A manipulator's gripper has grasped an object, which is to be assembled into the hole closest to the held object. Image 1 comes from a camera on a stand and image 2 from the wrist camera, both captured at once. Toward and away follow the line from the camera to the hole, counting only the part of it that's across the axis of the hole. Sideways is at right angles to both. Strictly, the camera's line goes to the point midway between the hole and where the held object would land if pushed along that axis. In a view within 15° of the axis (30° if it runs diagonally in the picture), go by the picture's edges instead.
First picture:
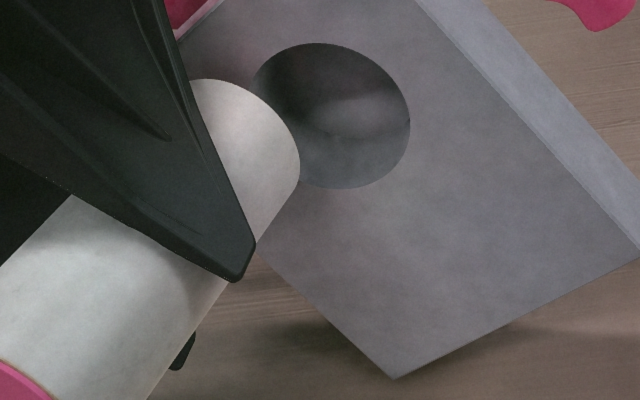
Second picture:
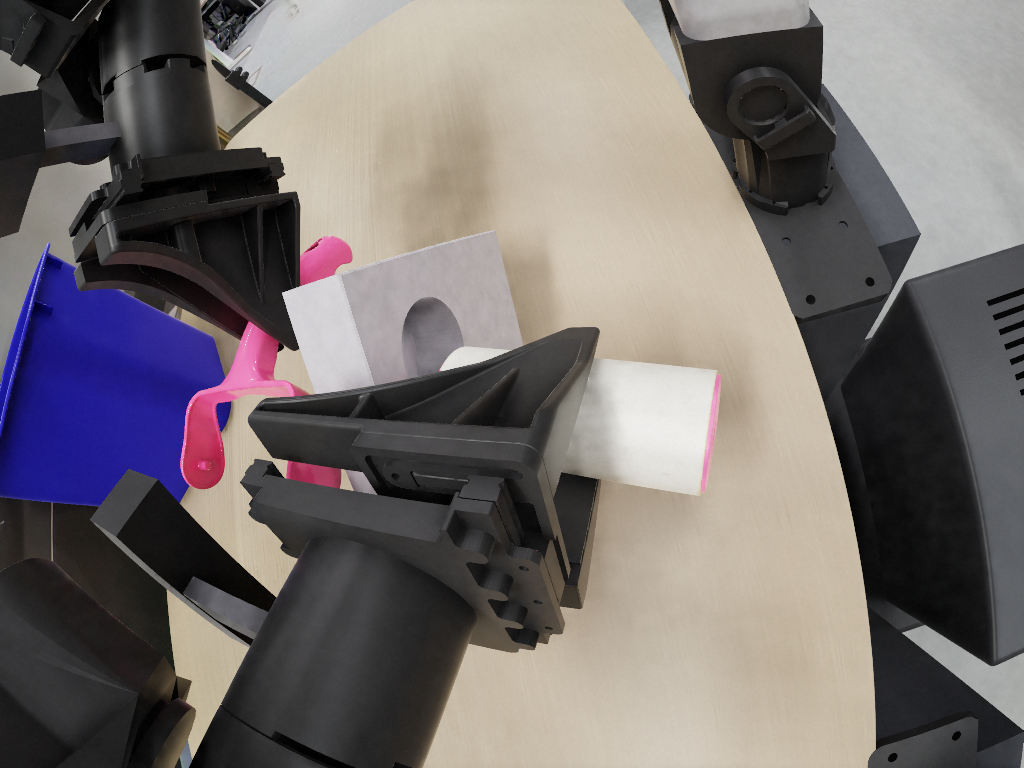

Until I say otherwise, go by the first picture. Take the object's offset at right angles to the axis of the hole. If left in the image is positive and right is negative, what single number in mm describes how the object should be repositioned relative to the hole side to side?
-20.4 mm

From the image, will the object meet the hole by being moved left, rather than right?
No

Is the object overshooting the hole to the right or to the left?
left

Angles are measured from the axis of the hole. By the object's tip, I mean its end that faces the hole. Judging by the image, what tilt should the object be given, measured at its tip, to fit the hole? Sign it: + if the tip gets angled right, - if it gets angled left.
-7°

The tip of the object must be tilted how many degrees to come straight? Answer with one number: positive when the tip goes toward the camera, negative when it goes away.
-8°

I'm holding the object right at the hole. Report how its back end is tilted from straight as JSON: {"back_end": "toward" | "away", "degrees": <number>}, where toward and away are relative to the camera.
{"back_end": "away", "degrees": 8}

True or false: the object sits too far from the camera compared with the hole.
True

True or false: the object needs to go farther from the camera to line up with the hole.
False
